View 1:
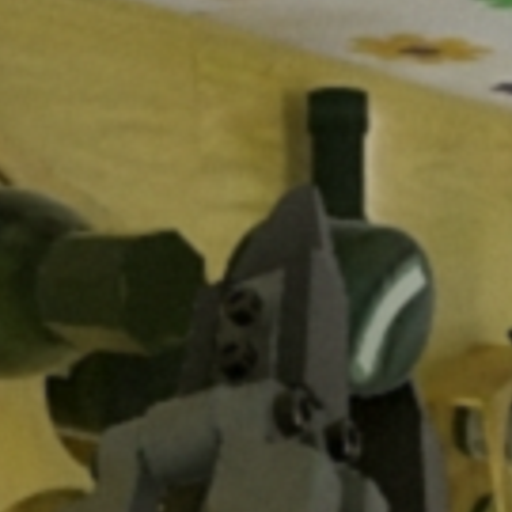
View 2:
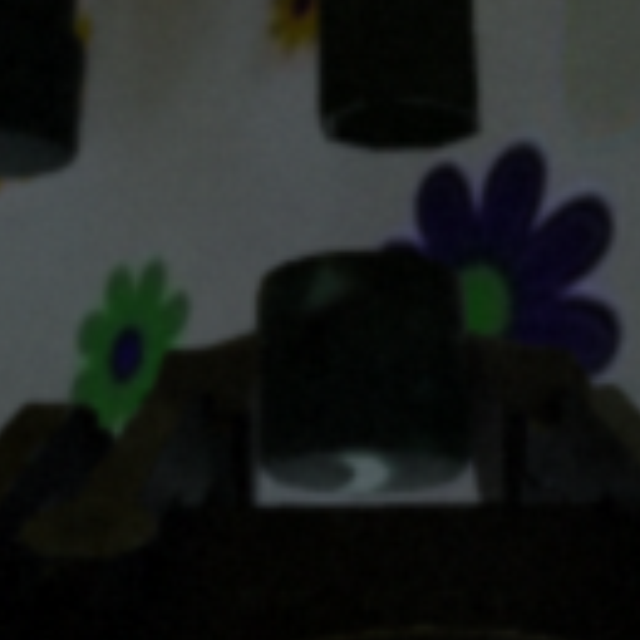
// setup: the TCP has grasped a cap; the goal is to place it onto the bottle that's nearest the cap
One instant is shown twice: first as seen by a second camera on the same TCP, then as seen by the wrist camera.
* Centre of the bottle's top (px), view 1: (164, 291)
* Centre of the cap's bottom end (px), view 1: (276, 292)
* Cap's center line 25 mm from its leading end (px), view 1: (373, 309)
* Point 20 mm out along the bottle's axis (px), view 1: (235, 295)
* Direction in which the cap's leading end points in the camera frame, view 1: [-0.75, -0.13, 0.65]
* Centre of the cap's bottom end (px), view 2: (360, 279)
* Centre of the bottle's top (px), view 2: (400, 127)
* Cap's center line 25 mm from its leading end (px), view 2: (364, 447)
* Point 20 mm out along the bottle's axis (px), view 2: (405, 254)
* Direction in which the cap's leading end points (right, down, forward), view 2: [0.00, -0.85, 0.53]
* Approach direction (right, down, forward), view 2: [0.00, -0.90, 0.43]
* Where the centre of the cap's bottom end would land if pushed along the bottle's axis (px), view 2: (357, 140)
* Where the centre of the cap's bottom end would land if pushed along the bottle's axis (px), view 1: (197, 288)
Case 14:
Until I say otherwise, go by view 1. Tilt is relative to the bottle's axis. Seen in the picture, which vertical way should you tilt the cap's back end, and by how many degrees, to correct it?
Up, 5.3°
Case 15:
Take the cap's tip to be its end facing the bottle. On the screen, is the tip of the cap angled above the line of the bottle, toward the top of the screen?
Yes
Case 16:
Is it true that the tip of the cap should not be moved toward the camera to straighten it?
No
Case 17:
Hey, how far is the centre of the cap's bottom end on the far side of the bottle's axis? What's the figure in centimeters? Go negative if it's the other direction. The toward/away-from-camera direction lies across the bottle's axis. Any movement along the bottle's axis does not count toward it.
0.9
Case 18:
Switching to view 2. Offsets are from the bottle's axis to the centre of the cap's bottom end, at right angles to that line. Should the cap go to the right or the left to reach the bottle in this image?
The right
